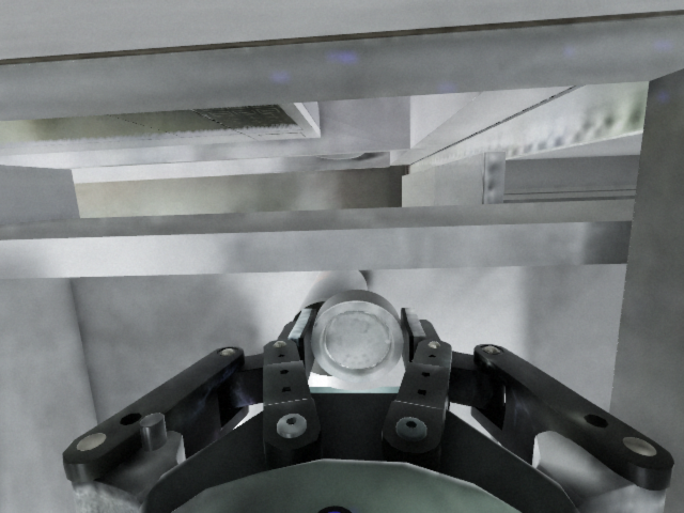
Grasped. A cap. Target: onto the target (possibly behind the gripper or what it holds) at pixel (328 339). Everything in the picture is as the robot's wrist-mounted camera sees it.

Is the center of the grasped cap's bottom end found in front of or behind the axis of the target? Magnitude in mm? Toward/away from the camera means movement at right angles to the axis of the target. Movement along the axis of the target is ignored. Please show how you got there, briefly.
Leading end at (357, 329), target at (328, 339)
Gap along the axis ≈ 8.9 mm
Pushed straight on, it lands at (357, 321)
Its miss has a component of 21.2 px toward the viewer
Scale that way ≈ 1.88 px/mm
Offset = 21.2 / 1.88 = 11.3 mm
So: In front, 11.3 mm

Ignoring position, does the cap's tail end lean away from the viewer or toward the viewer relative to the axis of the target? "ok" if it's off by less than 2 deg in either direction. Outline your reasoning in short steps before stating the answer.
If it were straight, the cap would be seen about 23° from end-on
It's seen about 30° from end-on
Its tail end leans 30 - 23 = 7° away from the viewer, so its leading end points toward the viewer
So: Away

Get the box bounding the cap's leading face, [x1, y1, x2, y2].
[314, 289, 400, 365]

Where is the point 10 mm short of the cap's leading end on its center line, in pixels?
(357, 340)

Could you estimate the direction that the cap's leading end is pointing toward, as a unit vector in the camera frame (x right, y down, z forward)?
[0.06, -0.31, 0.95]

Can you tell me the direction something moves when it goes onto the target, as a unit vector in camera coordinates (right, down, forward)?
[0.05, -0.19, 0.98]

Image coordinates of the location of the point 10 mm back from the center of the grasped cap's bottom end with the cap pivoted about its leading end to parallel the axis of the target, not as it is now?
(357, 338)
